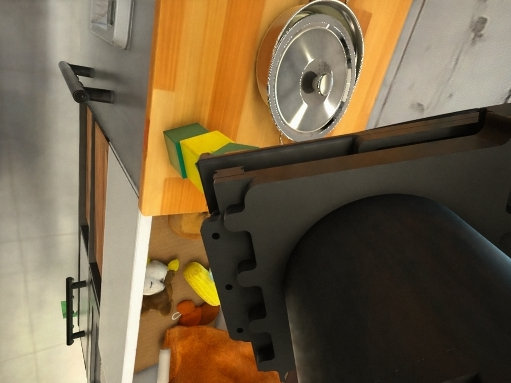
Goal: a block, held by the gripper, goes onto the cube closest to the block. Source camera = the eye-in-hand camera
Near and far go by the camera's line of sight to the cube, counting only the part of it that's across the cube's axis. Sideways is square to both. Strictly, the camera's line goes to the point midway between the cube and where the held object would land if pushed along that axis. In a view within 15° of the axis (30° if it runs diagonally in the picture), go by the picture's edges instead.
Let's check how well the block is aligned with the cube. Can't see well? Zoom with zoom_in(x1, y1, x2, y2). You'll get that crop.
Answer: zoom_in(140, 110, 250, 220)
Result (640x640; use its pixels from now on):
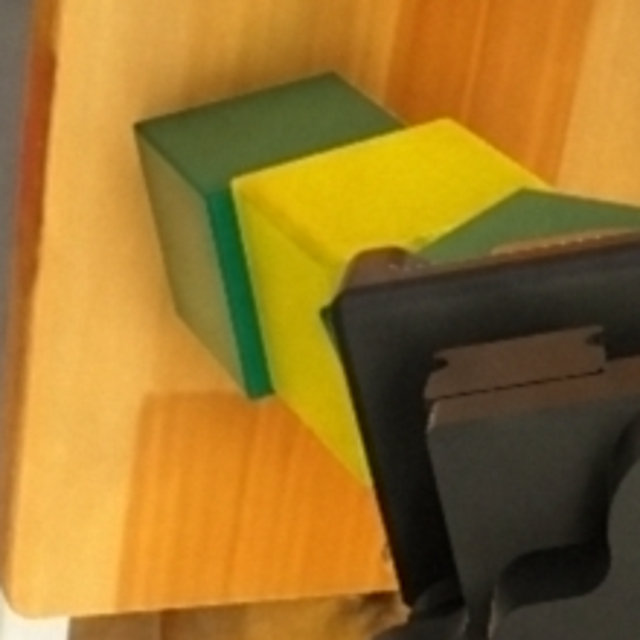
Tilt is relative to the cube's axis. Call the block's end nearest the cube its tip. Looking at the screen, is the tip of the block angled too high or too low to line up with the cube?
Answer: Too low
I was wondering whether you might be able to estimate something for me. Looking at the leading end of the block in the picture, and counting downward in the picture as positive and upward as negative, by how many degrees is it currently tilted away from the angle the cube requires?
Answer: +15°
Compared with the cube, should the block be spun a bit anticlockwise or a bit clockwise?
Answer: clockwise
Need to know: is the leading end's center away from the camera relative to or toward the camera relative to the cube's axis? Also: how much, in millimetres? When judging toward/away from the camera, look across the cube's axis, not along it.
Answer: Toward, 4.7 mm
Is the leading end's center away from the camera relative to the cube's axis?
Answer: No
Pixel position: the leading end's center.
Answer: (467, 360)
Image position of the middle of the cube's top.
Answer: (464, 343)
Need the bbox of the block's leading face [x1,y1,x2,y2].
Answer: [313, 183, 600, 537]
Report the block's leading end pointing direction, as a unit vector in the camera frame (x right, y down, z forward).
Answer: [-0.65, -0.21, 0.73]
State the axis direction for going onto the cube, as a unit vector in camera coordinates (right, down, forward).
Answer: [-0.53, -0.45, 0.72]
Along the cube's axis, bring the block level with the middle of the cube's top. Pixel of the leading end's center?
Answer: (432, 329)
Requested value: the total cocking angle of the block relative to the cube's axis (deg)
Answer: 15°
